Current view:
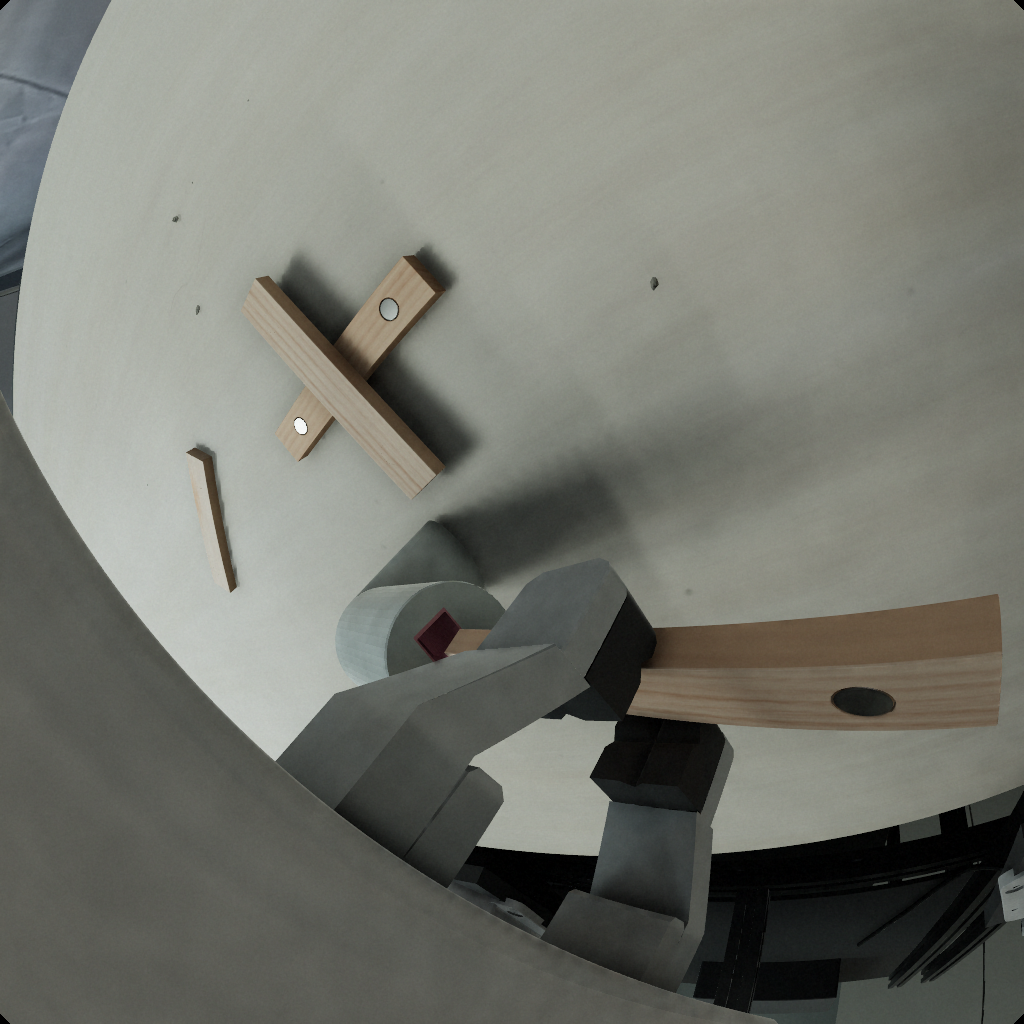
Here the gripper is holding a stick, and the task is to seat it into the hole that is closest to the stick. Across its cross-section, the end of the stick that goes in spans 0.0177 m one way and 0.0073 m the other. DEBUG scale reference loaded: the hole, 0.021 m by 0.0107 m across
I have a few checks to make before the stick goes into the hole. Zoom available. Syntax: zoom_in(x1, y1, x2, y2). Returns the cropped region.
zoom_in(390, 550, 570, 730)
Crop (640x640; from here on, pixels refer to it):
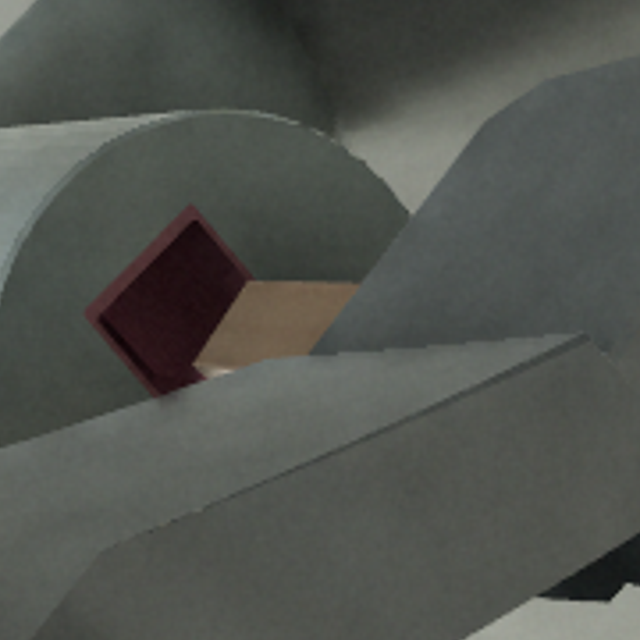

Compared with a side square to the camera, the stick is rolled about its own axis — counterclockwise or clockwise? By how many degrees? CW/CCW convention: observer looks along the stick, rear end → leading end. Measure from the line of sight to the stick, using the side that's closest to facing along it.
29° clockwise

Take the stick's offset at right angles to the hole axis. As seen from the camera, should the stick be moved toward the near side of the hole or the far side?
near

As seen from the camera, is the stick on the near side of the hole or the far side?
far

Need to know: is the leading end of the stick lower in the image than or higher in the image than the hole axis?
Lower

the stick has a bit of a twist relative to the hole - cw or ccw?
ccw

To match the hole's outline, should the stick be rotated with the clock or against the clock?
with

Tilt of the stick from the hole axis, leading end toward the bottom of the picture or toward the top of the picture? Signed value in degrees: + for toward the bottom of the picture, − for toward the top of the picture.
+2
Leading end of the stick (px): (308, 396)
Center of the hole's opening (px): (236, 373)
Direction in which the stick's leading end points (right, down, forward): [-0.58, 0.19, 0.79]
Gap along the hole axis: 8 mm
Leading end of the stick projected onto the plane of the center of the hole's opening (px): (255, 385)
